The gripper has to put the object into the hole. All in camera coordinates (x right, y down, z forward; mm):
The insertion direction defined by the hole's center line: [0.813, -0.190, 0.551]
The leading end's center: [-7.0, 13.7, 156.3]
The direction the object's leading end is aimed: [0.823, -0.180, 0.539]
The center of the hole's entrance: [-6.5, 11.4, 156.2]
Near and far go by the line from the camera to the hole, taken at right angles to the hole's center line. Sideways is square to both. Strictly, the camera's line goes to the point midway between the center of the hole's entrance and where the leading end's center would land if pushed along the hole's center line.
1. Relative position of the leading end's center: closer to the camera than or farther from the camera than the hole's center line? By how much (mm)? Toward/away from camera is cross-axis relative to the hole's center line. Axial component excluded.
Farther, 1 mm
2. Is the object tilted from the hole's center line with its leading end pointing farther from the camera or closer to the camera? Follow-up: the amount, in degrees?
Closer, 1°
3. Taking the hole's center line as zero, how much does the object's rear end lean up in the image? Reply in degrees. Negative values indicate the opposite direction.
1
